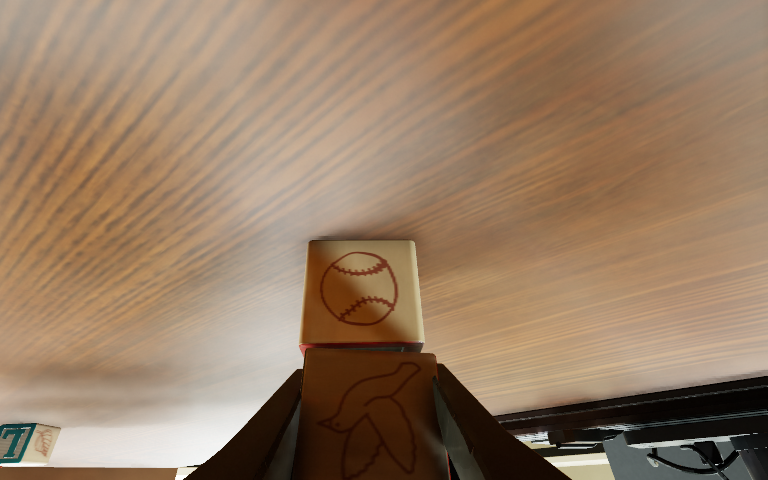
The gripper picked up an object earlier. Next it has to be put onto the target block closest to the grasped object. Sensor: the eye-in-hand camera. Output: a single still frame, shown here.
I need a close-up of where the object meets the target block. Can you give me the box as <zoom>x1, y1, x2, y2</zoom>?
<zoom>250, 260, 470, 480</zoom>
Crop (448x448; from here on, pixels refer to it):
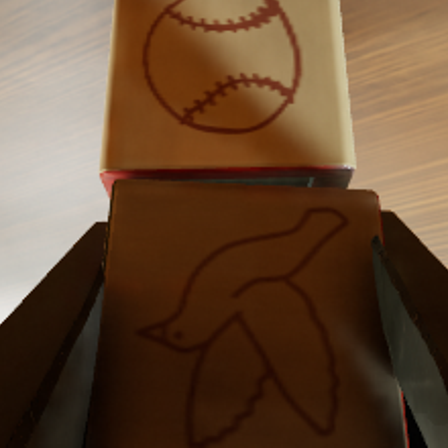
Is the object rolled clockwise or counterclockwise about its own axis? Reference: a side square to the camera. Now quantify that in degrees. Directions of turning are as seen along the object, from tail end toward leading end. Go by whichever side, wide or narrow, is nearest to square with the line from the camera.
clockwise, 7°
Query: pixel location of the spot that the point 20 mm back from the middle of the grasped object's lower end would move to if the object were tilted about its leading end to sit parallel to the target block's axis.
(235, 408)
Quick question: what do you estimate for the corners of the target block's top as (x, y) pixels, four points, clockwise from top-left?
(94, 173), (359, 167), (330, 232), (123, 238)
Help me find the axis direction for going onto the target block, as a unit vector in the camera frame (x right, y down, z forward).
[-0.04, -0.83, 0.55]
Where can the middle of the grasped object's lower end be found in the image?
(233, 227)
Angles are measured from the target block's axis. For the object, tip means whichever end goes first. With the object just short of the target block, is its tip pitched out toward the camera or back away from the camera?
Back away from the camera
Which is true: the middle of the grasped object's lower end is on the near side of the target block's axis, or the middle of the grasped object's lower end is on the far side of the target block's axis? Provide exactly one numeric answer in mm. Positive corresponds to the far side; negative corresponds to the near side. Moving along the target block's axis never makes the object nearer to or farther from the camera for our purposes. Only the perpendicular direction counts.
0.2
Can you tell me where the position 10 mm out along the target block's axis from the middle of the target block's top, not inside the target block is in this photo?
(228, 289)
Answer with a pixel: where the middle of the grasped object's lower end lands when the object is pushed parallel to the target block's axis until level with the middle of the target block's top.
(233, 207)
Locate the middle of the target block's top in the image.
(228, 206)
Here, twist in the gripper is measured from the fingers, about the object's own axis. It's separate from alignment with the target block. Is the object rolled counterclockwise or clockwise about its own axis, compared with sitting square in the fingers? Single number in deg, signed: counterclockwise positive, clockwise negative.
-8
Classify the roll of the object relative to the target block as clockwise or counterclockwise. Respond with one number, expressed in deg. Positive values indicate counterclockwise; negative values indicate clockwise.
-7
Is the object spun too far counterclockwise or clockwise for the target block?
Clockwise
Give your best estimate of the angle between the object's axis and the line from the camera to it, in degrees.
69°
